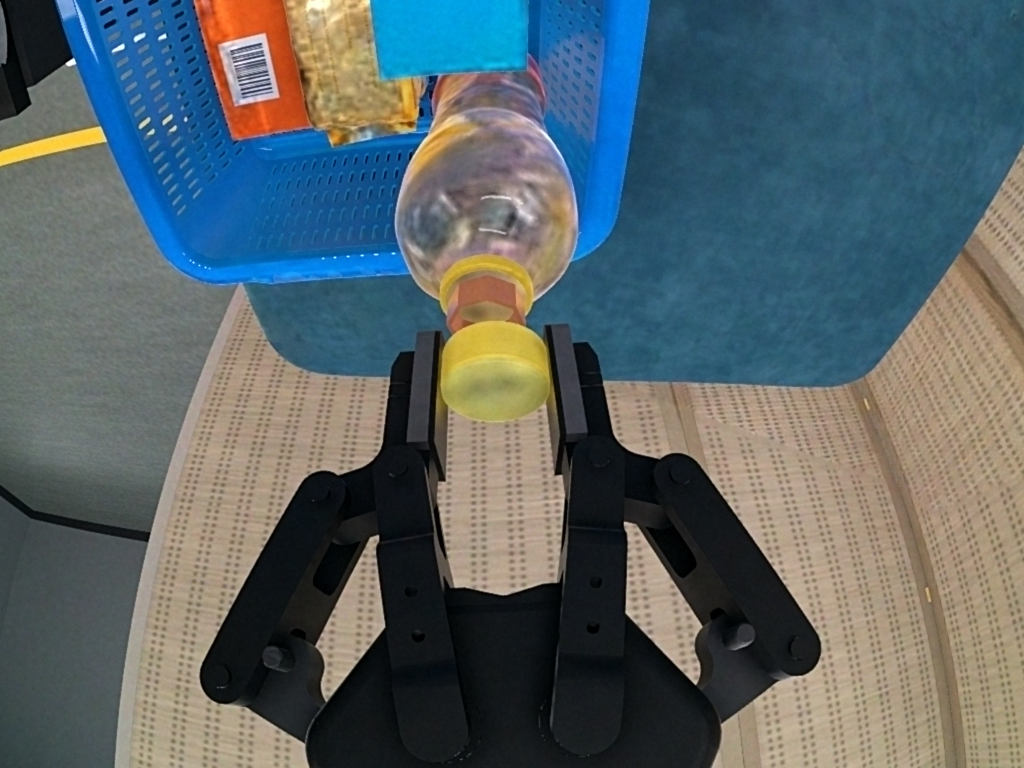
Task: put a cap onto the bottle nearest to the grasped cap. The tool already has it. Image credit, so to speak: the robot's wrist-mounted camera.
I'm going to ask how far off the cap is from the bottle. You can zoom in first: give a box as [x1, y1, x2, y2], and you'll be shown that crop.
[400, 250, 610, 460]
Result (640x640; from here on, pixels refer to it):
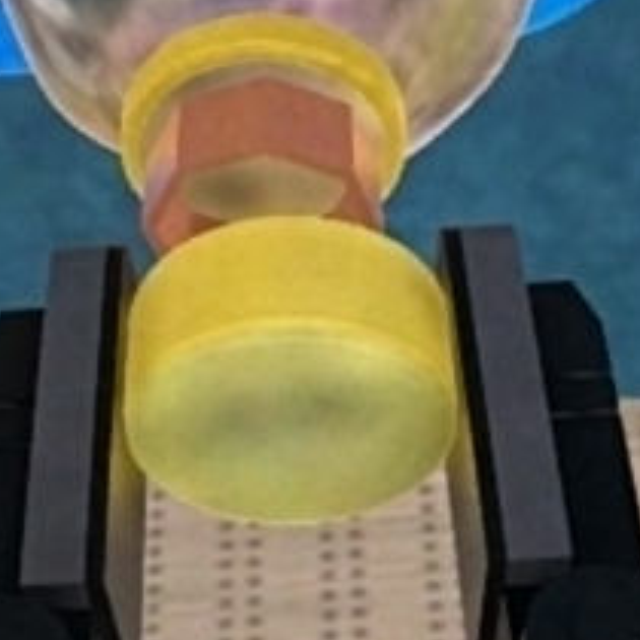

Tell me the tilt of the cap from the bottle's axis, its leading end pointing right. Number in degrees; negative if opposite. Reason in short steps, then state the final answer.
Leading end at (289, 318)
10 mm back along its center line: (290, 405)
If it were straight, that would be at (290, 405)
The difference has a component of 0.4 px right
At about 11.34 px/mm, that's 0.4 / 11.34 = 0.0 mm
Its tail end leans asin(0.0 / 10) = 0° that way
=> 0

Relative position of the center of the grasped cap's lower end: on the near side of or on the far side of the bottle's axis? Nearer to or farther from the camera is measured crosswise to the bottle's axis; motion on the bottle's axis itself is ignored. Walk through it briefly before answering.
Leading end at (289, 318), bottle at (263, 230)
Gap along the axis ≈ 14.6 mm
Pushed straight on, it lands at (288, 205)
Its miss has a component of 25.4 px to the near side
Scale that way ≈ 6.97 px/mm
Offset = 25.4 / 6.97 = 3.6 mm
=> Near side

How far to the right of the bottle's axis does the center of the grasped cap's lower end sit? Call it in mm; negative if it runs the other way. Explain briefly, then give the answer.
Leading end at (289, 318), bottle at (263, 230)
Gap along the axis ≈ 14.6 mm
Pushed straight on, it lands at (288, 205)
Its miss has a component of 25.1 px right
Scale that way ≈ 10.11 px/mm
Offset = 25.1 / 10.11 = 2.5 mm
=> 2.5

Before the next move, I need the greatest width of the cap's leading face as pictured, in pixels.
318 px

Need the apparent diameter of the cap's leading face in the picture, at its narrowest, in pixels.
205 px

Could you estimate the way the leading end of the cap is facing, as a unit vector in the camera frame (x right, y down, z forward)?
[-0.03, -0.80, 0.60]

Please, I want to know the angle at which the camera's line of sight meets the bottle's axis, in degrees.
47°
